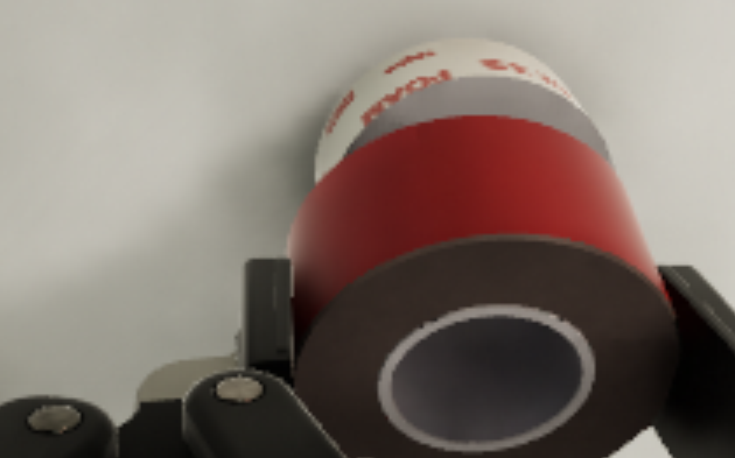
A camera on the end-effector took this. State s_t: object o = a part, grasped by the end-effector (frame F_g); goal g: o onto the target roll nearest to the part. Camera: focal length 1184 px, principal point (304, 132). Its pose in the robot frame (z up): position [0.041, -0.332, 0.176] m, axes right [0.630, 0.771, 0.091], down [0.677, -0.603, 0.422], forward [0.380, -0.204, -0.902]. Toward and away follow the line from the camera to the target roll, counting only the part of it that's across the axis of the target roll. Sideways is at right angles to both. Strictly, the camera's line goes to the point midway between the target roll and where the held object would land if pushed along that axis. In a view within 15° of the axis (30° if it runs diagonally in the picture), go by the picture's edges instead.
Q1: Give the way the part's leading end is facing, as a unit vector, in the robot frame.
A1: [-0.13, 0.17, -0.98]
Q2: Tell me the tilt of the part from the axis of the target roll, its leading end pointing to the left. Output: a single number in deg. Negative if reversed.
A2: -8
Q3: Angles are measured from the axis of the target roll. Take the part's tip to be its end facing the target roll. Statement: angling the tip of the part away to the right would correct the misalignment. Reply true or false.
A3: false
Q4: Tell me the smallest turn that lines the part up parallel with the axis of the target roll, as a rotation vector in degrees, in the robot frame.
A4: [-10, -7, 0]
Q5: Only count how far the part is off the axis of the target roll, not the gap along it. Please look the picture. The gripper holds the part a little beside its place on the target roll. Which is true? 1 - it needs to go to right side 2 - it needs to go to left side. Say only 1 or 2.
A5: 1
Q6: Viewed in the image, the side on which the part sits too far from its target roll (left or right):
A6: Left
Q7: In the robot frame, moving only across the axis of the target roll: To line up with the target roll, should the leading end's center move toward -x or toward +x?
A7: -x
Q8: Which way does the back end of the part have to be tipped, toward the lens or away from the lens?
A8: Toward the lens
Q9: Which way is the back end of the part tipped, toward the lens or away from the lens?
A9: Away from the lens
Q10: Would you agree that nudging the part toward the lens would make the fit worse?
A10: No
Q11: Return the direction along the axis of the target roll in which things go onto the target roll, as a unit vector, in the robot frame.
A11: [0.00, 0.00, -1.00]
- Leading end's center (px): (461, 253)
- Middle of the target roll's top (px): (471, 211)
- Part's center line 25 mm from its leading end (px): (487, 380)
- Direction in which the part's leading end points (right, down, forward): [-0.04, -0.60, 0.80]
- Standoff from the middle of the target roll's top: 6.1 mm
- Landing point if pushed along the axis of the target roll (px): (453, 233)
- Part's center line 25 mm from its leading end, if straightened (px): (501, 350)
